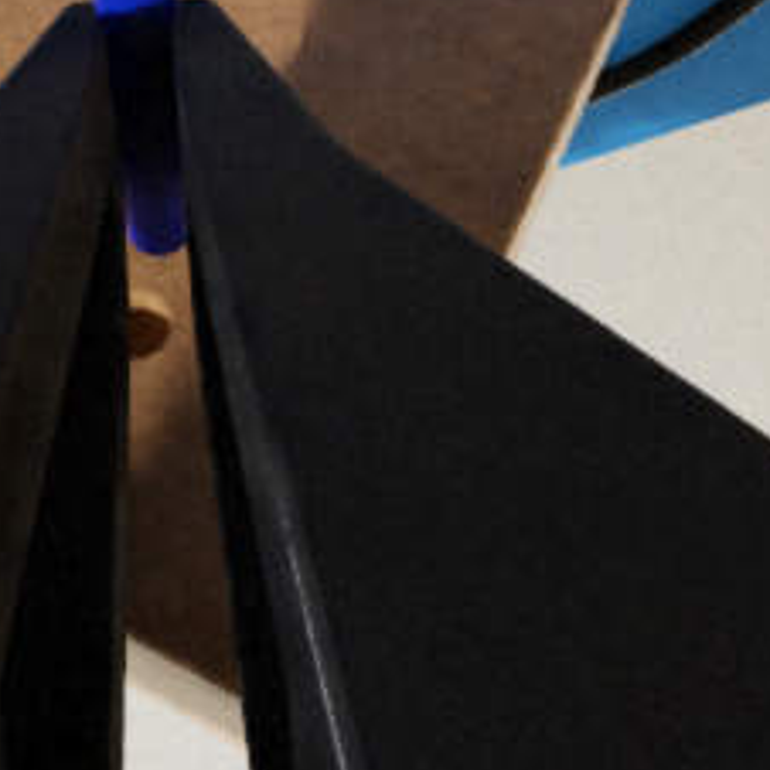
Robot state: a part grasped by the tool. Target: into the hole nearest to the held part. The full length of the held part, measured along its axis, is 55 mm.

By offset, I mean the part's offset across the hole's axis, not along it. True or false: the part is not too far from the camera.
False
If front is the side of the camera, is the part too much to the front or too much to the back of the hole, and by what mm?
Too much to the back, 1.5 mm.
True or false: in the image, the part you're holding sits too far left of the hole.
False
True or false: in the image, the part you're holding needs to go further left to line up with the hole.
True
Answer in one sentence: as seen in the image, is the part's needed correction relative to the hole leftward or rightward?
Its needed correction is leftward.
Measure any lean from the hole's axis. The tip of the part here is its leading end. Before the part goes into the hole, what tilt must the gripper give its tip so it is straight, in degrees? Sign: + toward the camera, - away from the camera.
-4°
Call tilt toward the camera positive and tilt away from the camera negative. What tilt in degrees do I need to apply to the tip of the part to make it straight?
-4°
